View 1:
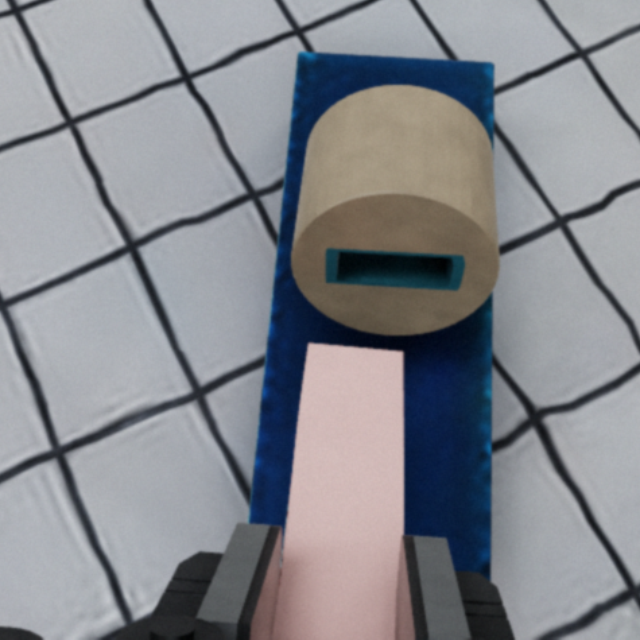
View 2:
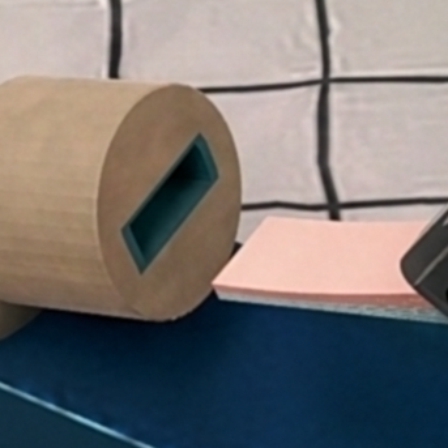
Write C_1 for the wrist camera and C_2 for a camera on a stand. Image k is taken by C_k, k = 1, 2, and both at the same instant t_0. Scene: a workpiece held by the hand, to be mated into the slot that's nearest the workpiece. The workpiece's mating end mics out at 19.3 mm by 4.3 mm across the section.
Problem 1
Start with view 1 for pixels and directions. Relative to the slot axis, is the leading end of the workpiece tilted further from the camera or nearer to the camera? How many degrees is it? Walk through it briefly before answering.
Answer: If it were straight, the workpiece would be seen about 51° from end-on
It's seen about 48° from end-on
Its back end leans 51 - 48 = 3° nearer to the camera, so its leading end points further from the camera
=> 3° further
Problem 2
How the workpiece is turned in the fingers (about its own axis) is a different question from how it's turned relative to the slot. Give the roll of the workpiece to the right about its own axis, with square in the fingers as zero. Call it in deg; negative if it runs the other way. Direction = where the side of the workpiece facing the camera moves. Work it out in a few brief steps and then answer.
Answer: Across its leading end, its midline runs from [308, 349] to [403, 356]
Square in the fingers, that would run from [308, 349] to [403, 356]
So it's rolled about 0°
=> 0
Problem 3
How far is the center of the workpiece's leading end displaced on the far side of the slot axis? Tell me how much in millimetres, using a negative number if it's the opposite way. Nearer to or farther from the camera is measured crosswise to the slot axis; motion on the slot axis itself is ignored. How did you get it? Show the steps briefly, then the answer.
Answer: View 1: leading end at [355, 352], slot at [394, 269]
View 2: leading end at [243, 257], slot at [171, 202]
Let g be the gap along the axis, d the offset away from view 1's camera, and s the offset to the right in view 1
s ≈ -6.9 mm
In view 1 it looks 16.7 mm out along the axis: 0.72 g + 0.69 d + 0.02 s = 16.7
In view 2 it looks 8.5 mm across the axis (down is positive): 0.73 d - 0.68 s = 8.5
Solving: g = 18.4 mm, d = 5.2 mm
=> +5.2
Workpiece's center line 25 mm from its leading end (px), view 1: [348, 455]
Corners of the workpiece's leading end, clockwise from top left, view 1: [308, 342], [403, 349], [402, 362], [307, 355]
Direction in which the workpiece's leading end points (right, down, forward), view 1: [0.05, -0.66, 0.75]
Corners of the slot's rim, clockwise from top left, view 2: [196, 141], [213, 179], [145, 263], [128, 225]
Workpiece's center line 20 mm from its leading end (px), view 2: [334, 261]
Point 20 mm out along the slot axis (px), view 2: [260, 210]
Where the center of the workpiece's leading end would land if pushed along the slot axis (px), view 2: [162, 249]
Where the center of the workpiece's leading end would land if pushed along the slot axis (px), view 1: [360, 285]
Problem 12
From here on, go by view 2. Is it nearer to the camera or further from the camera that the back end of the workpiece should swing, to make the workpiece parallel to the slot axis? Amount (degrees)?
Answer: 3° further
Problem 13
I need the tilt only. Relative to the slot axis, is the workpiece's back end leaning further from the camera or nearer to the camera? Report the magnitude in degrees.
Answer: 3° nearer
